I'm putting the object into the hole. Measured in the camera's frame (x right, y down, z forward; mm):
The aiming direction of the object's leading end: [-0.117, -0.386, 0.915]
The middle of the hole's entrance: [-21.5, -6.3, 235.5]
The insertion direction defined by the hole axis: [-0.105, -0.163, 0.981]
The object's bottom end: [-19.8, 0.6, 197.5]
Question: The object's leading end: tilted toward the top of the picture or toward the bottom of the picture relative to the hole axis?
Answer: Up
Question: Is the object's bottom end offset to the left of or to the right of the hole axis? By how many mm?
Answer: 2 mm left
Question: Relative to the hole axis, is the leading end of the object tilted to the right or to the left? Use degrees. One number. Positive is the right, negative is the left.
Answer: -0.9
